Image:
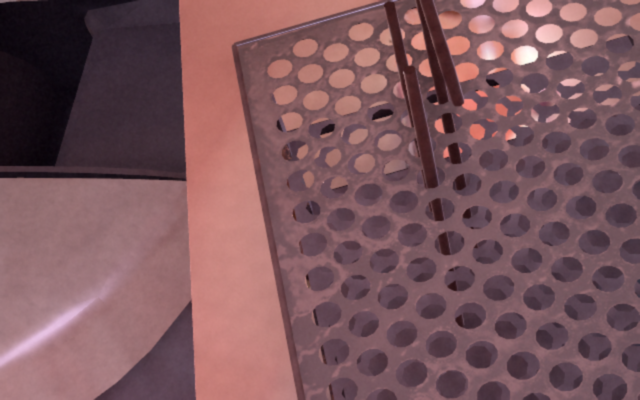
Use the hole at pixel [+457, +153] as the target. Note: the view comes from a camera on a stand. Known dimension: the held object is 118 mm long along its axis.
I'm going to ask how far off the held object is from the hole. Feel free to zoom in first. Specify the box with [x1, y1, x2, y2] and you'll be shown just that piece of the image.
[380, 20, 640, 280]
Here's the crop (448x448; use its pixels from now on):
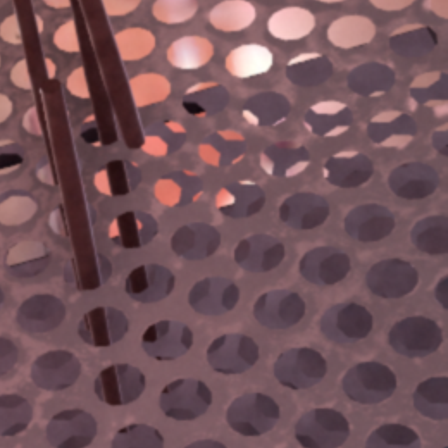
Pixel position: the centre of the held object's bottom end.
[135, 141]
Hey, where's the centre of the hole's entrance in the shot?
[133, 229]
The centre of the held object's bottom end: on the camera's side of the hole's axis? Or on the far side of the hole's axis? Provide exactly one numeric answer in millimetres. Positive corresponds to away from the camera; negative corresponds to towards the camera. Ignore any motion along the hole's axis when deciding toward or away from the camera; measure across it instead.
-3.2
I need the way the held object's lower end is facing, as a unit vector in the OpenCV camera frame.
[0.28, 0.55, 0.79]
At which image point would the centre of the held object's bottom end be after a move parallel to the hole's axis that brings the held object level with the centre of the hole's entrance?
[153, 241]
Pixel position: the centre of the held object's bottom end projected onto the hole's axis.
[113, 129]
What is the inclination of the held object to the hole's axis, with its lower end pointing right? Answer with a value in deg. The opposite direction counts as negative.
4
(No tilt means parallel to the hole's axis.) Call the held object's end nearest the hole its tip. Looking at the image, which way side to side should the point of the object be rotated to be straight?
Left
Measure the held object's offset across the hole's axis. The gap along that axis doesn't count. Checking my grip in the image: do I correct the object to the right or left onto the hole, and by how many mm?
Left, 2.9 mm
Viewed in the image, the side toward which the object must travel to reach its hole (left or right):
Left
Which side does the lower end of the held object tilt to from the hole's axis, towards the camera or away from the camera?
Away
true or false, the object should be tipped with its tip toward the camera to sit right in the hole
true
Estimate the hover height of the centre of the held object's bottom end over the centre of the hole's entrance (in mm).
24.3 mm
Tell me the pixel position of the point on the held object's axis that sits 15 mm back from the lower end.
[115, 78]
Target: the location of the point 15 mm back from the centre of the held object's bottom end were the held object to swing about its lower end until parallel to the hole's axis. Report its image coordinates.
[122, 73]
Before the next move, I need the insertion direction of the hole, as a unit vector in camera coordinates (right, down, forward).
[0.21, 0.61, 0.76]
